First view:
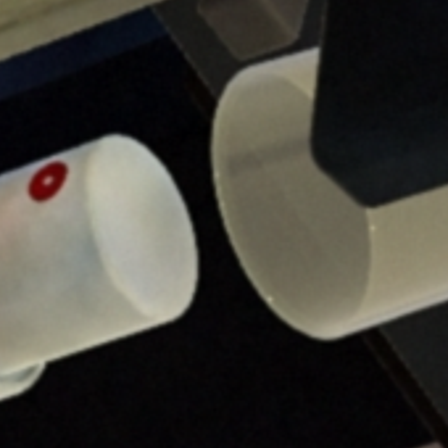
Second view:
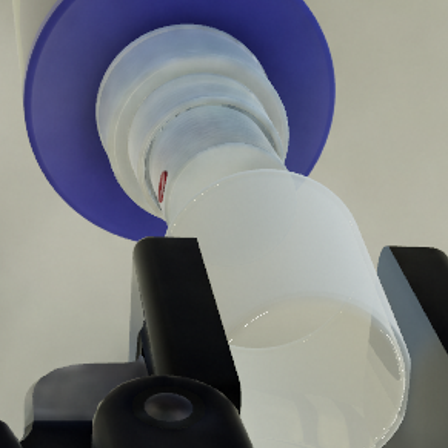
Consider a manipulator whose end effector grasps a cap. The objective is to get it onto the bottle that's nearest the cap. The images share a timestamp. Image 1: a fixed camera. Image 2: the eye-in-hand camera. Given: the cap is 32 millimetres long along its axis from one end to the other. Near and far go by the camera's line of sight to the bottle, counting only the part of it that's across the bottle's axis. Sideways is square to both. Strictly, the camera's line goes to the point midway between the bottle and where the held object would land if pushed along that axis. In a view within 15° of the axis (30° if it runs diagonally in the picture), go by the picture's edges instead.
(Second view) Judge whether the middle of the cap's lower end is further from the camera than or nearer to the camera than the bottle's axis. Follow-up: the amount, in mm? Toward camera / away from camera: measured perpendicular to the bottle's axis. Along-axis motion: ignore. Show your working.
The second view: leading end at (260, 262), bottle at (231, 207)
The first view: leading end at (294, 201), bottle at (146, 225)
Let g be the gap along the axis, d the offset away from the second view's camera, and s the offset to the right in the second view
s ≈ 0.3 mm
In the second view it looks 7.5 mm out along the axis: 0.37 g + 0.93 d = 7.5
In the first view it looks 12.8 mm out along the axis: 0.86 g - 0.14 d + 0.48 s = 12.8
Solving: g = 15.1 mm, d = 2.1 mm
Final answer: 2.1 mm further
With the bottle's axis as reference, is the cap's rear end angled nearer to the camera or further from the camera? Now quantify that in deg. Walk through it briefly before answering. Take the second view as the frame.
Leading end at (260, 262)
30 mm back along its center line: (305, 384)
If it were straight, that would be at (312, 371)
The difference has a component of 8.9 px further from the camera
At about 8.83 px/mm, that's 8.9 / 8.83 = 1.0 mm
Its rear end leans asin(1.0 / 30) = 2° that way, so its leading end points nearer to the camera
Final answer: 2° further
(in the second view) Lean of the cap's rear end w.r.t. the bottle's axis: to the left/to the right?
left
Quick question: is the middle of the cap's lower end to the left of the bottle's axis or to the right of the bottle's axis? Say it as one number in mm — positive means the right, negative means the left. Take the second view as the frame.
0.3
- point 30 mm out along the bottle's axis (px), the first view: (437, 124)
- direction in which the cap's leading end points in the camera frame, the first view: [-0.75, 0.30, 0.59]
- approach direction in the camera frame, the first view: [-0.77, 0.33, 0.55]
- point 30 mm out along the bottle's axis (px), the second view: (273, 297)
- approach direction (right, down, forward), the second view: [0.00, -0.29, 0.96]
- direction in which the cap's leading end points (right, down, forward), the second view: [0.02, -0.33, 0.94]
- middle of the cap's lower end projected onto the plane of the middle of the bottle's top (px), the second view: (240, 220)
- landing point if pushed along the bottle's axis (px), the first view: (153, 249)
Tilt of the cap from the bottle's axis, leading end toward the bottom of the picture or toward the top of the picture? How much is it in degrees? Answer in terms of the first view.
1° up
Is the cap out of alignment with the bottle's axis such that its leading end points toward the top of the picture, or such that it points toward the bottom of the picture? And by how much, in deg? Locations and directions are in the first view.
1° up
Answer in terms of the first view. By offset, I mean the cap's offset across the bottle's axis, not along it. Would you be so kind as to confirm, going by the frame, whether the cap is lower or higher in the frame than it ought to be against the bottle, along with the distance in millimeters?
Lower, 2.2 mm
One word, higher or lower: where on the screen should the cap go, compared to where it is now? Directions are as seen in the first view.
higher
